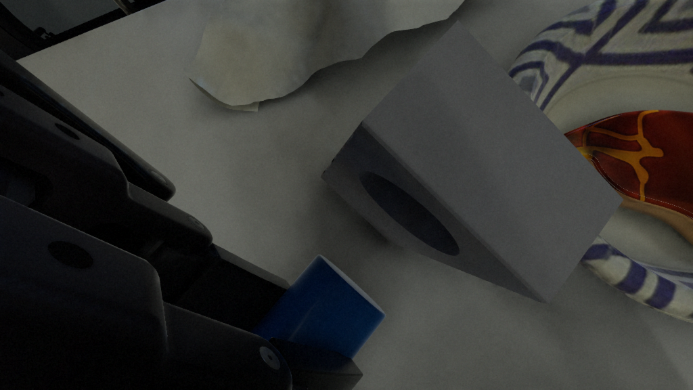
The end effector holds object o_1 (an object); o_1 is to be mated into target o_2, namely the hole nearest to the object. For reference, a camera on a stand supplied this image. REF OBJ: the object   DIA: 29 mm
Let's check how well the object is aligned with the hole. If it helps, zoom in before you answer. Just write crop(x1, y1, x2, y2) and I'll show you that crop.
crop(240, 80, 550, 390)
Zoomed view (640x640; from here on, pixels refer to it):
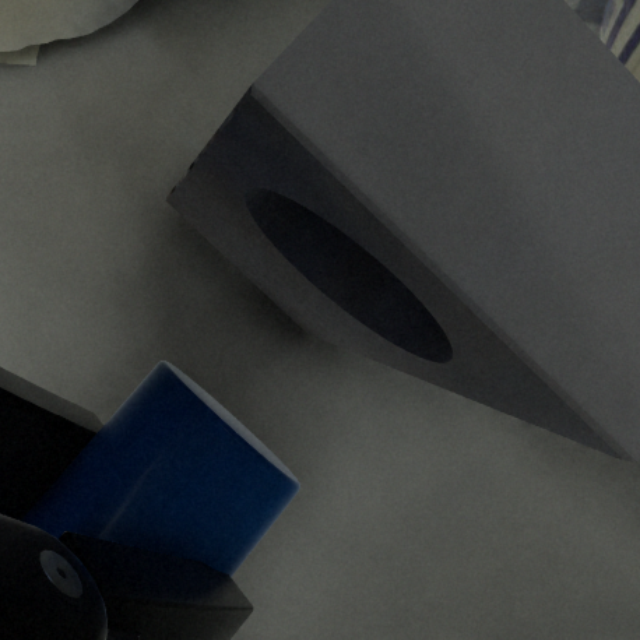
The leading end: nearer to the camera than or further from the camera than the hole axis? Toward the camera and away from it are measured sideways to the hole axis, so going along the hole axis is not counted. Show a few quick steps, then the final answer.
Leading end at (230, 419), hole at (340, 276)
Gap along the axis ≈ 24.7 mm
Pushed straight in, it lands at (330, 302)
Its miss has a component of 26.1 px further from the camera
Scale that way ≈ 1.36 px/mm
Offset = 26.1 / 1.36 = 19.2 mm
Answer: further
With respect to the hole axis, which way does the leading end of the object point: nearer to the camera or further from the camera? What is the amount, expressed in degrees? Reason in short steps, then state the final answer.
Leading end at (230, 419)
20 mm back along its center line: (145, 522)
If it were straight, that would be at (144, 520)
The difference has a component of 0.6 px nearer to the camera
At about 1.95 px/mm, that's 0.6 / 1.95 = 0.3 mm
Its back end leans asin(0.3 / 20) = 1° that way, so its leading end points further from the camera
Answer: 1° further
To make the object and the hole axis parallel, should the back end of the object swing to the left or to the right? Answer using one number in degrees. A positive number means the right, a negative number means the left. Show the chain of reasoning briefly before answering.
Leading end at (230, 419)
20 mm back along its center line: (145, 522)
If it were straight, that would be at (144, 520)
The difference has a component of 2.2 px to the right
At about 6.71 px/mm, that's 2.2 / 6.71 = 0.3 mm
Its back end leans asin(0.3 / 20) = 1° that way, so its leading end points to the left
Answer: -1
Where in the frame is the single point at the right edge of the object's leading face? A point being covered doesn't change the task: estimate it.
(302, 484)
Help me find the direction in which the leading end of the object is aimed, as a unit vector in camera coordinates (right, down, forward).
[0.66, -0.74, 0.16]
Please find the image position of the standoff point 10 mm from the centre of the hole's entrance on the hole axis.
(291, 333)
